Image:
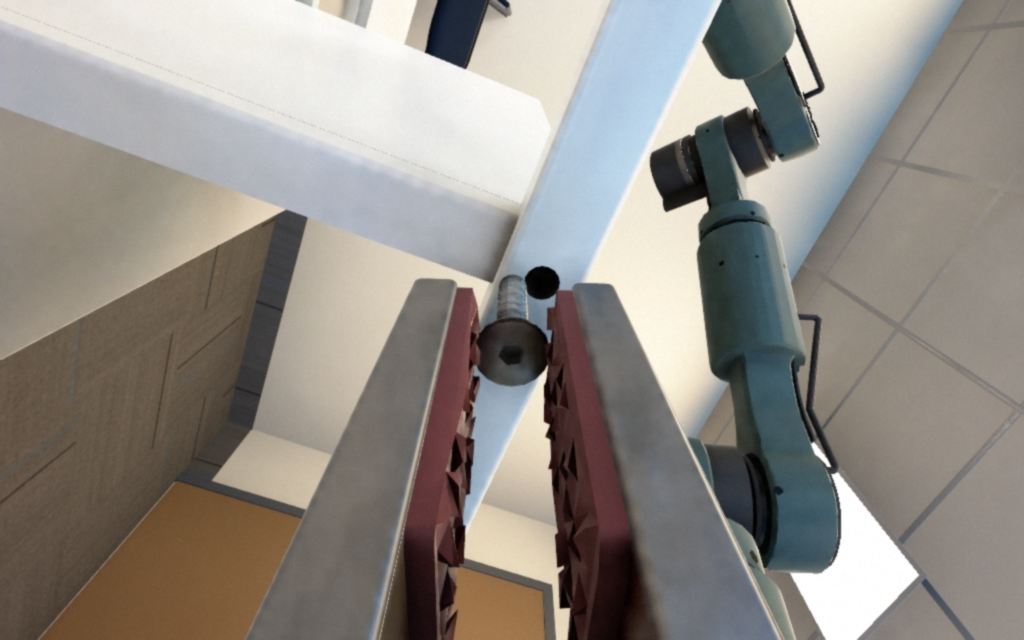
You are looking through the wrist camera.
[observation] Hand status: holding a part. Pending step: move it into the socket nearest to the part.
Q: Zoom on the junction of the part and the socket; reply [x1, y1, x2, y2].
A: [450, 220, 600, 370]
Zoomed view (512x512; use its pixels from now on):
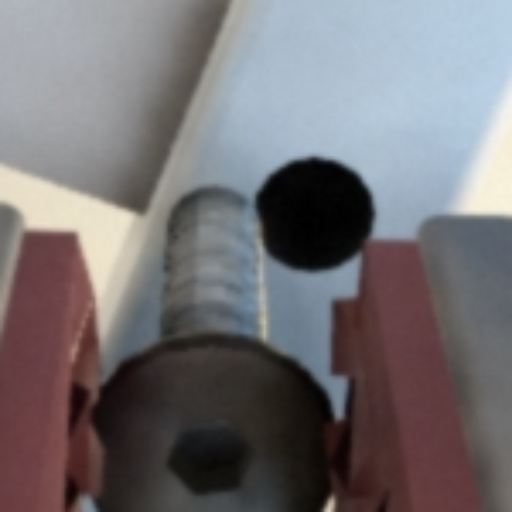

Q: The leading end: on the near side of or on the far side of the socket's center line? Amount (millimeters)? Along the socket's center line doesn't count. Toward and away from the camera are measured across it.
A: near side, 0.2 mm

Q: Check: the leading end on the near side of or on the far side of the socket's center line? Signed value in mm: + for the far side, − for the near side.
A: -0.2

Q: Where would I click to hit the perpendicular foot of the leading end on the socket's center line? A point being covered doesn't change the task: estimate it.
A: (314, 228)

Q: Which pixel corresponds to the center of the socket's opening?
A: (313, 215)

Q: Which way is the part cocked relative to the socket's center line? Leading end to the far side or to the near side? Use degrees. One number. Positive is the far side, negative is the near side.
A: 0

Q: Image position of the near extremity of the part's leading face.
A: (213, 181)

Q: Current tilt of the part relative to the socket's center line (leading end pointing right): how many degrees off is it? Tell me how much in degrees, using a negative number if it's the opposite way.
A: -1

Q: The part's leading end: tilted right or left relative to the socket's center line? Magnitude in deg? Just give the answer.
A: left, 1°

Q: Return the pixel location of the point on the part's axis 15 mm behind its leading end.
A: (212, 345)

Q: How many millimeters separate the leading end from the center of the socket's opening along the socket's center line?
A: 1.9 mm

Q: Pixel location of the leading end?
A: (213, 225)

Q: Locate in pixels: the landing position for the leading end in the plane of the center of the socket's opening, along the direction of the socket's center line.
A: (214, 212)
